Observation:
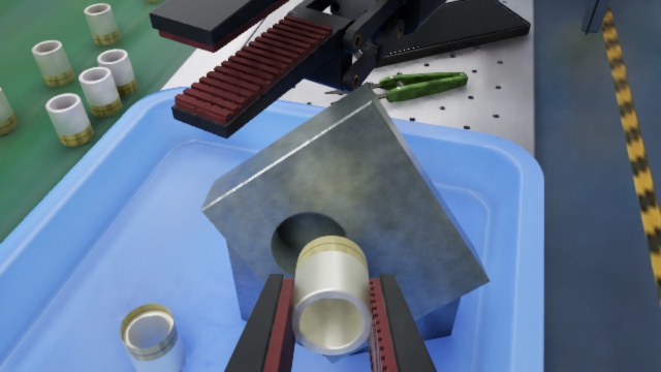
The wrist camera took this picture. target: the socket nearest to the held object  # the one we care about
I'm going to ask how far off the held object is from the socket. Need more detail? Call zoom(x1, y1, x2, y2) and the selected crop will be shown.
zoom(210, 170, 410, 370)
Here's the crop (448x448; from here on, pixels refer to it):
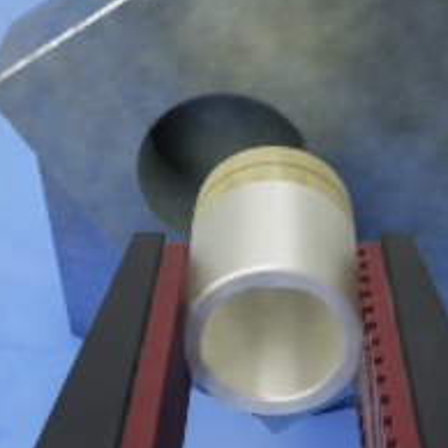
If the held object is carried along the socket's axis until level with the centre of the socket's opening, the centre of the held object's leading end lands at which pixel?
(273, 160)
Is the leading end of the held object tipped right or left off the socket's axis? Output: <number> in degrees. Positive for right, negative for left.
0
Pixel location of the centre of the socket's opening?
(223, 171)
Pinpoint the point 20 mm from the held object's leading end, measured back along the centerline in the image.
(272, 296)
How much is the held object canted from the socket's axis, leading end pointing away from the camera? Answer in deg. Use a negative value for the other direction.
0
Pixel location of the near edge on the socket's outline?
(225, 93)
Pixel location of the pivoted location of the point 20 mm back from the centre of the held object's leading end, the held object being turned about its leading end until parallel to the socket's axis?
(273, 295)
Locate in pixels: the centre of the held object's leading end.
(273, 214)
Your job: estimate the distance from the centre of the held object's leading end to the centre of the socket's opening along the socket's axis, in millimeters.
15.9
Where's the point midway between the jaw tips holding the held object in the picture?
(272, 322)
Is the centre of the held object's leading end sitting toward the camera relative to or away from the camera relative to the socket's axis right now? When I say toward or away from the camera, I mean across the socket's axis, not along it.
Toward
